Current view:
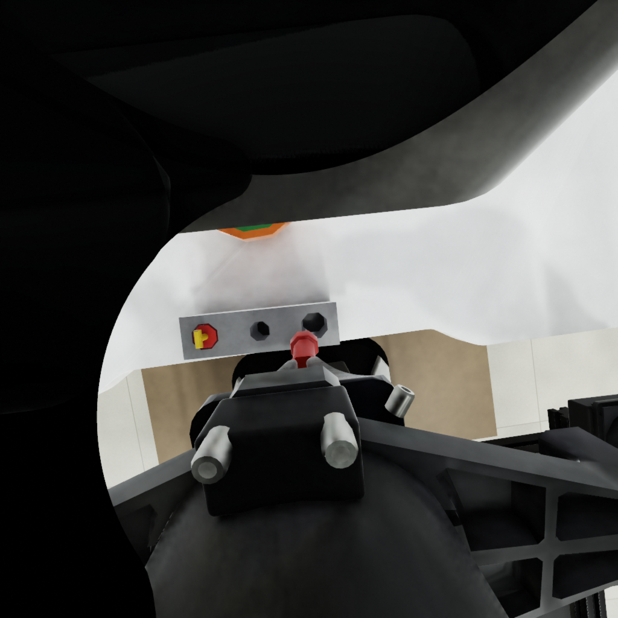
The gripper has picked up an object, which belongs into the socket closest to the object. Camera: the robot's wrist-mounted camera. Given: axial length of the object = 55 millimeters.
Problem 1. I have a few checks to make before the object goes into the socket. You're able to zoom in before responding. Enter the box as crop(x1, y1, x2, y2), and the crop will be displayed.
crop(260, 290, 360, 390)
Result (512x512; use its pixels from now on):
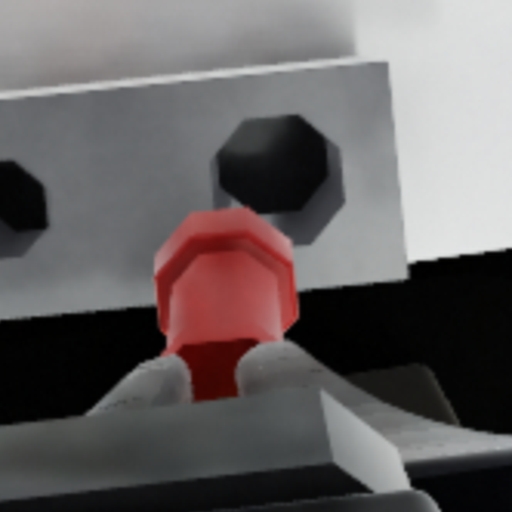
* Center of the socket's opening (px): (277, 182)
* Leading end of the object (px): (226, 269)
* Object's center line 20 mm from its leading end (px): (226, 334)
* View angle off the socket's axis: 6.9 deg
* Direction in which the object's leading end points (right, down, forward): [-0.02, -0.28, 0.96]
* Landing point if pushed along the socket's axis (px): (228, 239)
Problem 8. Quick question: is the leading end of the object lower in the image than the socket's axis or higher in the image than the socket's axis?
Lower
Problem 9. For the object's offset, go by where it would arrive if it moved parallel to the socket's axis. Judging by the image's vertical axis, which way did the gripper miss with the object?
Down
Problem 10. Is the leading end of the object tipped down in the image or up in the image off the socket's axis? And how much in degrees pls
13.4 deg up
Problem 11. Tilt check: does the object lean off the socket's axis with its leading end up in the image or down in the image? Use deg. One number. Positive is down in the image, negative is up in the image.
-13.4
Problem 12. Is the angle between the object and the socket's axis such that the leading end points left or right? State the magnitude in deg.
1.0 deg left
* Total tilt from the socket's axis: 13.4 deg
